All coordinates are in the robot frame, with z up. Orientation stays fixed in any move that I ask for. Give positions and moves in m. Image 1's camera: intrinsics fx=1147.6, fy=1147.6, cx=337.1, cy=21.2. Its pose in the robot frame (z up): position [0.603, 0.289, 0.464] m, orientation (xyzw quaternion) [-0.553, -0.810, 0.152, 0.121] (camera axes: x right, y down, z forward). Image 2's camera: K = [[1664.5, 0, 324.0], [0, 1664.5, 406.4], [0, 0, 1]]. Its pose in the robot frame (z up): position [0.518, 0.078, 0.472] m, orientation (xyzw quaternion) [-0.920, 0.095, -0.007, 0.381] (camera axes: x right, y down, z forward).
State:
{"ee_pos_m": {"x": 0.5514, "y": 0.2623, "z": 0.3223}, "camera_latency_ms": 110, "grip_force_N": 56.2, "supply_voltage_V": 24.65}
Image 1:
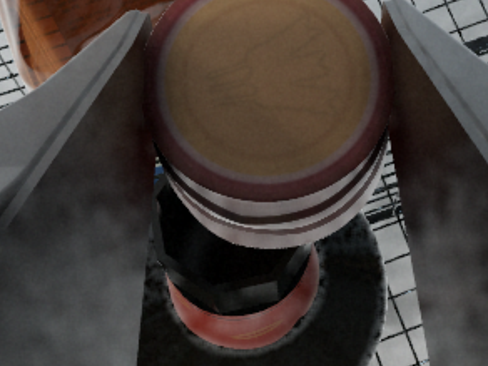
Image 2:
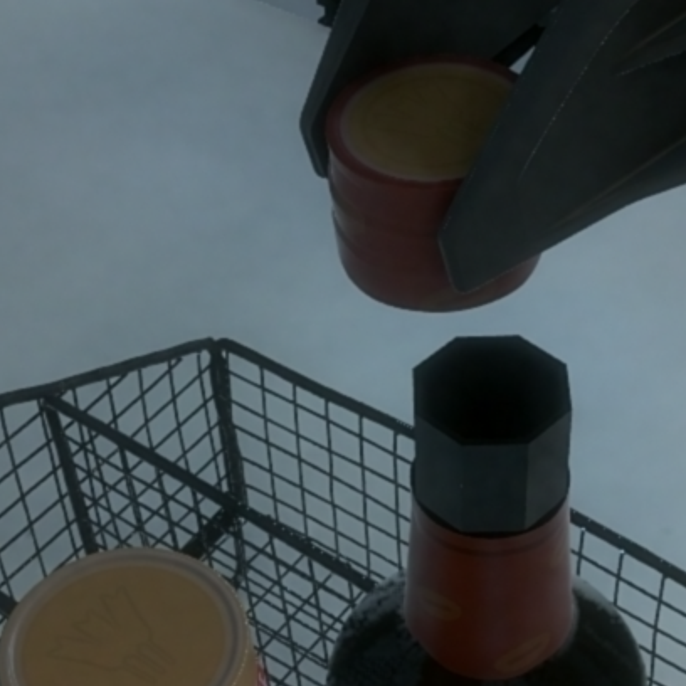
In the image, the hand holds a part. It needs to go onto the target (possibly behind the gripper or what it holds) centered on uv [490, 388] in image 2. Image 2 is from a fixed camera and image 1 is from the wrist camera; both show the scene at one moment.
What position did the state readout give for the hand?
{"x": 0.5514, "y": 0.2623, "z": 0.3223}
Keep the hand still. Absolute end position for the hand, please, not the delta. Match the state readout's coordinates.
{"x": 0.5514, "y": 0.2623, "z": 0.3223}
